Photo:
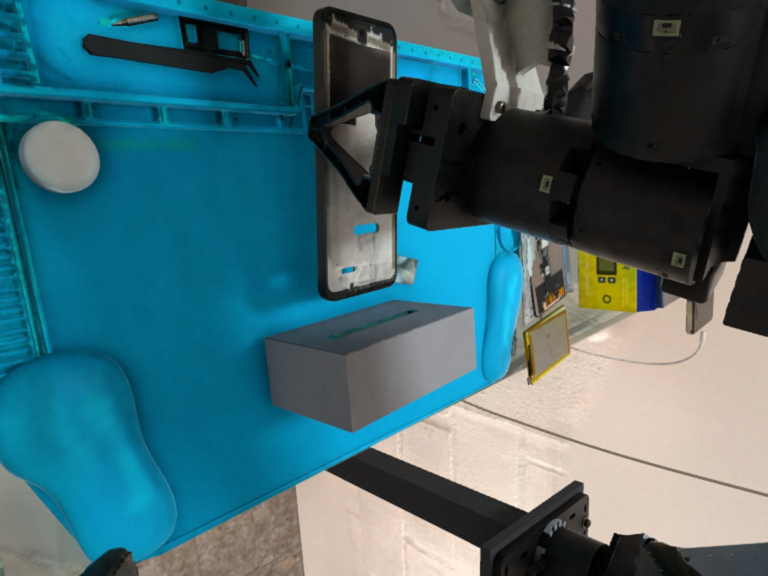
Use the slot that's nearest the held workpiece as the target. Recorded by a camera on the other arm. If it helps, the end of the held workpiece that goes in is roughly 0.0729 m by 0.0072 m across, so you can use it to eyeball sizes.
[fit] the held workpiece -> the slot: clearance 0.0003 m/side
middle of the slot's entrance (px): [376, 322]
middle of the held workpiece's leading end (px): [360, 293]
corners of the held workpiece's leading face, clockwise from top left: [322, 301], [385, 285], [393, 286], [331, 302]
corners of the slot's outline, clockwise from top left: [331, 335], [407, 310], [416, 311], [340, 336]
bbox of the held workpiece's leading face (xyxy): [322, 285, 393, 302]
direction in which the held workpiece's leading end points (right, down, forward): [0.01, 0.98, 0.19]
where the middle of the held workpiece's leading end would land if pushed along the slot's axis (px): [363, 325]
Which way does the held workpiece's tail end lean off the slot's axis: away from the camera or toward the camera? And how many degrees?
toward, 1°
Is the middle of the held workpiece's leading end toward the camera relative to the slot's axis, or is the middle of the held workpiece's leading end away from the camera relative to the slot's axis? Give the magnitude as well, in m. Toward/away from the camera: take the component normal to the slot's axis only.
Unclear from this view: somewhere between 0.006 m toward and 0.007 m away. I'd look again from closer, or from another side.
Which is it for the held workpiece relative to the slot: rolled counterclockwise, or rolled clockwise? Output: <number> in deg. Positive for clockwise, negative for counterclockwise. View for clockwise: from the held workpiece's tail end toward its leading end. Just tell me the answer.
-5
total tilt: 4°
